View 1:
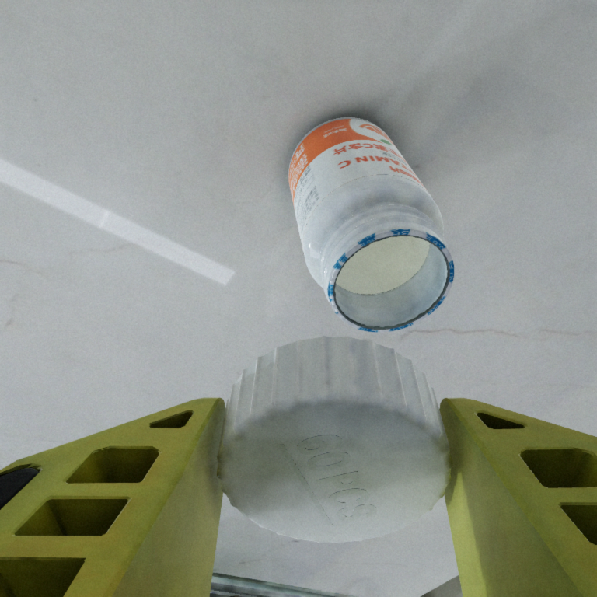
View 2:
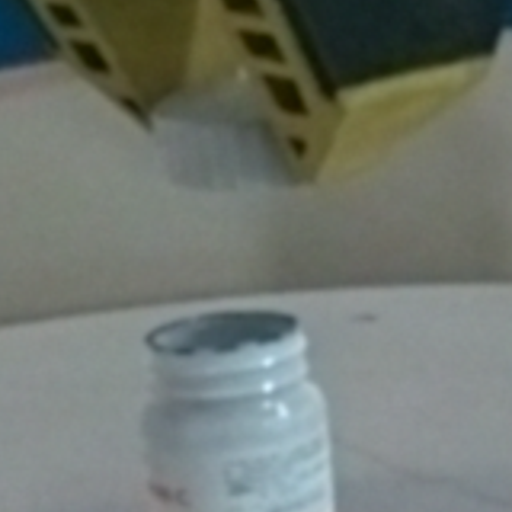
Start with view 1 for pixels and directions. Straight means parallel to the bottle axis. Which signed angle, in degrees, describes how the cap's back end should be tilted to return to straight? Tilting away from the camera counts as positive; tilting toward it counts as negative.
+7°

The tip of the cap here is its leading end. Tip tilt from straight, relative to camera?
7° away from the camera.

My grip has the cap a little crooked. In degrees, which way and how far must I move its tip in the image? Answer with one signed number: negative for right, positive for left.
6°

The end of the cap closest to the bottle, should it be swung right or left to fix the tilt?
It should be swung left.

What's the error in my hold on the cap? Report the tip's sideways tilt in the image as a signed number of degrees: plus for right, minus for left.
6°

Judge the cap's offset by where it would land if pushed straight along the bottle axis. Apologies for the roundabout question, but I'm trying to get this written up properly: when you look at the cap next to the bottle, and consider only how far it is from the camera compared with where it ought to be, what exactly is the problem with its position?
It's too close to the camera

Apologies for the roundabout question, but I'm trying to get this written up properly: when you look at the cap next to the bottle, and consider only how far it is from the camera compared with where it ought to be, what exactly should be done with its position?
Move it farther from the camera

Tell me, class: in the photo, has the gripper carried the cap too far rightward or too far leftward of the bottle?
It has carried it too far leftward.

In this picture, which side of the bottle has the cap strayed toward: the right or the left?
It has strayed toward the left.
